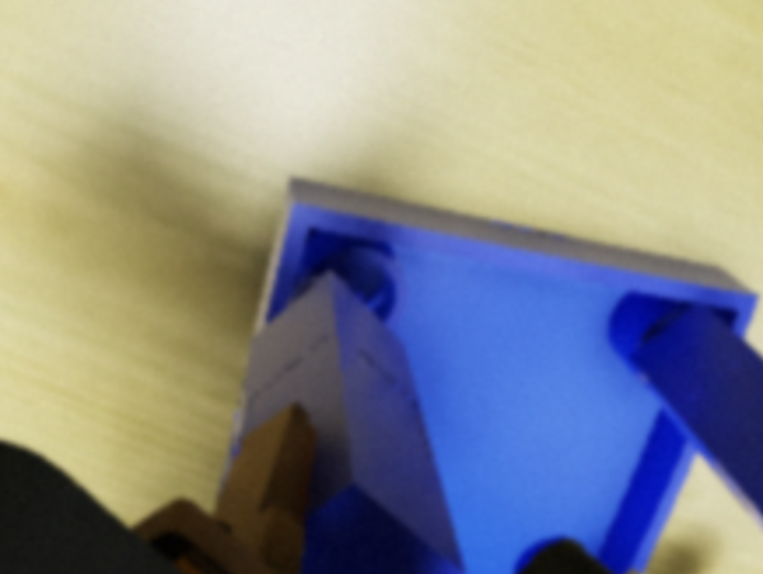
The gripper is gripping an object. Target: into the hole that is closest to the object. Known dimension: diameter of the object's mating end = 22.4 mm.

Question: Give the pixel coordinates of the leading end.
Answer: x=324, y=306
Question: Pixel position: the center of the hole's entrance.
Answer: x=355, y=297
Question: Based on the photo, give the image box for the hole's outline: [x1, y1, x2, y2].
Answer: [314, 258, 396, 334]
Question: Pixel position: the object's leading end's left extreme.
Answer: x=290, y=312
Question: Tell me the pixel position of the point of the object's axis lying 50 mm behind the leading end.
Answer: x=330, y=385
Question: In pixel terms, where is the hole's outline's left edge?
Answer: x=314, y=305
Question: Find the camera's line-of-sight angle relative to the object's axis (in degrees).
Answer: 23°
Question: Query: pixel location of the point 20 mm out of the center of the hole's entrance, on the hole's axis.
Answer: x=362, y=324
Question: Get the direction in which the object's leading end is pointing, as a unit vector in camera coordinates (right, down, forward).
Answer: [-0.09, -0.23, 0.97]
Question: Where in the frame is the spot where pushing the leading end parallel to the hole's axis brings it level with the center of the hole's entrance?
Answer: x=324, y=305
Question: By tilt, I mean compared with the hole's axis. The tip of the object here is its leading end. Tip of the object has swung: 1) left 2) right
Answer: 2
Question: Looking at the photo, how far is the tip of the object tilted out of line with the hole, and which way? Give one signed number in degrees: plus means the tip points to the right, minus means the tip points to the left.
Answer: 2°
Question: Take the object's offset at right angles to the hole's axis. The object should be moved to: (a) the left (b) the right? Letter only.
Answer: b
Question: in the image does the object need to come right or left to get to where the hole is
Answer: right
